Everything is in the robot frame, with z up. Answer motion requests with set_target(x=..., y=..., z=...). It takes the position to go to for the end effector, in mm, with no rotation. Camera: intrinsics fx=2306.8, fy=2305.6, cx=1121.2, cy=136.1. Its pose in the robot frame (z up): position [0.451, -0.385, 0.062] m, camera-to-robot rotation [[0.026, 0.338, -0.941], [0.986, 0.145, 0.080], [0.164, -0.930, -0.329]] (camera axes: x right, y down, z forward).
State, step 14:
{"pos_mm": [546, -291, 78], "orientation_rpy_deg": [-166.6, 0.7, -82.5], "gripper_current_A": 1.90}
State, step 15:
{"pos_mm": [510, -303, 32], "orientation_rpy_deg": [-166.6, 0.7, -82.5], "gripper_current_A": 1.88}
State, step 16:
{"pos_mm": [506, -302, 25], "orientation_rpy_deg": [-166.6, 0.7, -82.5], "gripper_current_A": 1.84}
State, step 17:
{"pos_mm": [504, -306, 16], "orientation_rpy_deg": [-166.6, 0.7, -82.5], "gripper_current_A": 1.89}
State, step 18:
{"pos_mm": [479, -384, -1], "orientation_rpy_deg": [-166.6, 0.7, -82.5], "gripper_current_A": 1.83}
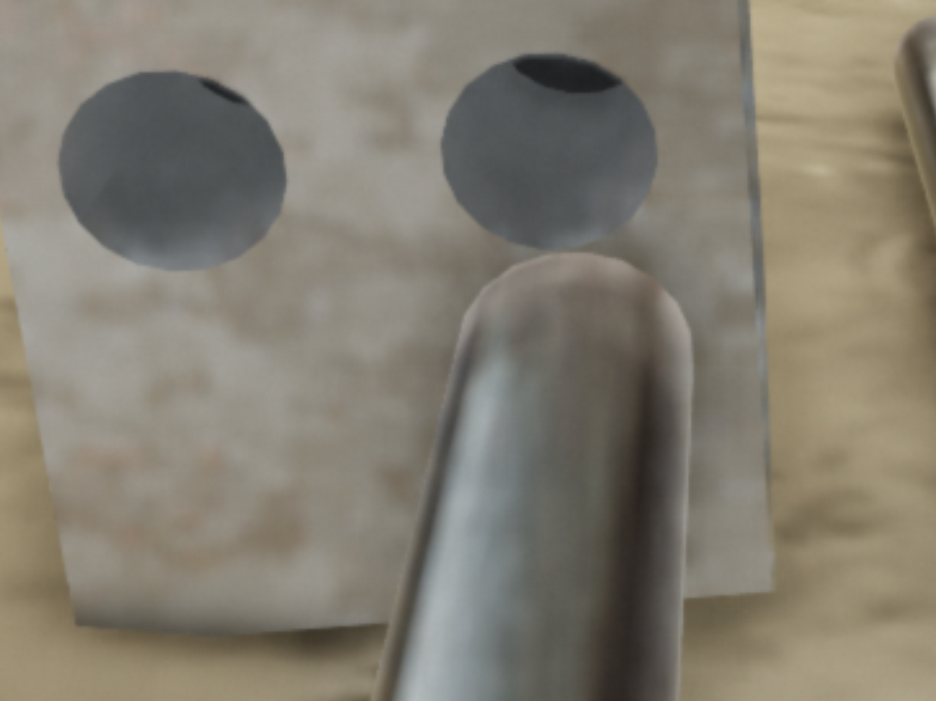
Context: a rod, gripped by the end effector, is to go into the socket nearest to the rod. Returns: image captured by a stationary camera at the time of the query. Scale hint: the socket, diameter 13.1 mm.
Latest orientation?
[-166.6, 0.7, -82.5]

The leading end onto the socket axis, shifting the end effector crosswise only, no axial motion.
set_target(x=479, y=-387, z=1)
